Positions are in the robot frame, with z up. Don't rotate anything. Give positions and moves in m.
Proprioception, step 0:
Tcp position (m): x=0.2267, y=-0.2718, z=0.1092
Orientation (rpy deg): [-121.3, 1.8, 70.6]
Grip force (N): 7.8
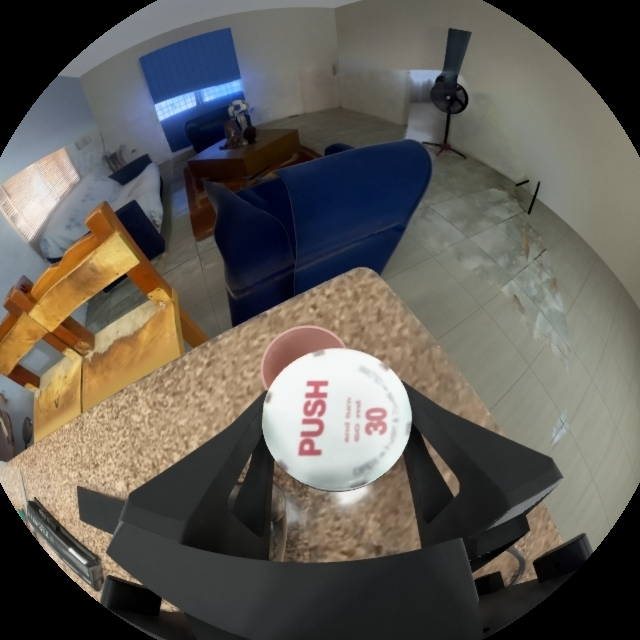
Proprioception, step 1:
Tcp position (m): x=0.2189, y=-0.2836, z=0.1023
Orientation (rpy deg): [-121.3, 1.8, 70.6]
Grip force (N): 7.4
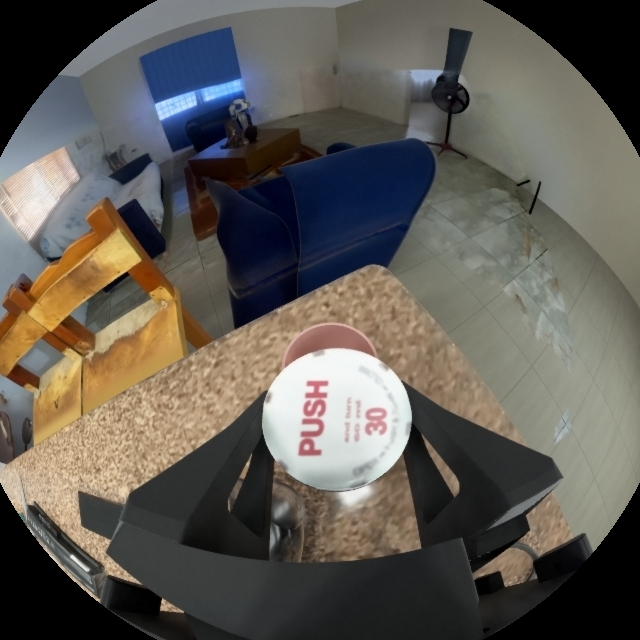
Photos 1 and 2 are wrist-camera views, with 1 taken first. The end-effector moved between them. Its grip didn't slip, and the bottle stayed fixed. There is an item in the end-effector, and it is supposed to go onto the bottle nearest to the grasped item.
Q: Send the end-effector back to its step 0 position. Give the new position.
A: x=0.2267, y=-0.2718, z=0.1092
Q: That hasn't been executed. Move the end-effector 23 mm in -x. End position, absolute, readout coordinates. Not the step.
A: x=0.1959, y=-0.2836, z=0.1023
